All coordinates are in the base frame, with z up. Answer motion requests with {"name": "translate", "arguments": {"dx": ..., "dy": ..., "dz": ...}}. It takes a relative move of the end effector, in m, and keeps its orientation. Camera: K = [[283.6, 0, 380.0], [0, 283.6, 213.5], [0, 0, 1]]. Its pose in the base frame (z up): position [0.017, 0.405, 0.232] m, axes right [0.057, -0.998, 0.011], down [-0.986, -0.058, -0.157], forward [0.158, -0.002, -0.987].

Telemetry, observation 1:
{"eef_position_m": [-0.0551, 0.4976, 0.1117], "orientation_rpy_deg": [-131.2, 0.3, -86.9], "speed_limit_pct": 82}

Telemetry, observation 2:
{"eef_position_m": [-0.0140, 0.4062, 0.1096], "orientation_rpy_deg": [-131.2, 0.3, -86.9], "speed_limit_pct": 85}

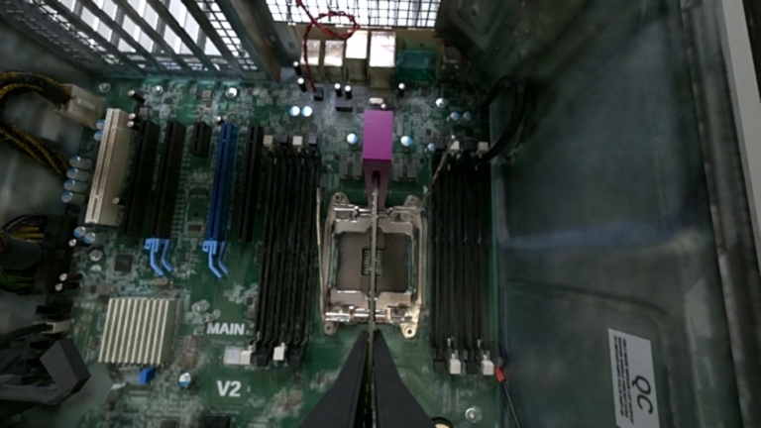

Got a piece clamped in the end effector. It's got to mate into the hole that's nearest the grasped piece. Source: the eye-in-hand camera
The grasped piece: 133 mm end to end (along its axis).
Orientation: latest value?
[-131.2, 0.3, -86.9]
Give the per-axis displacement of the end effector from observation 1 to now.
[0.0411, -0.0914, -0.0021]
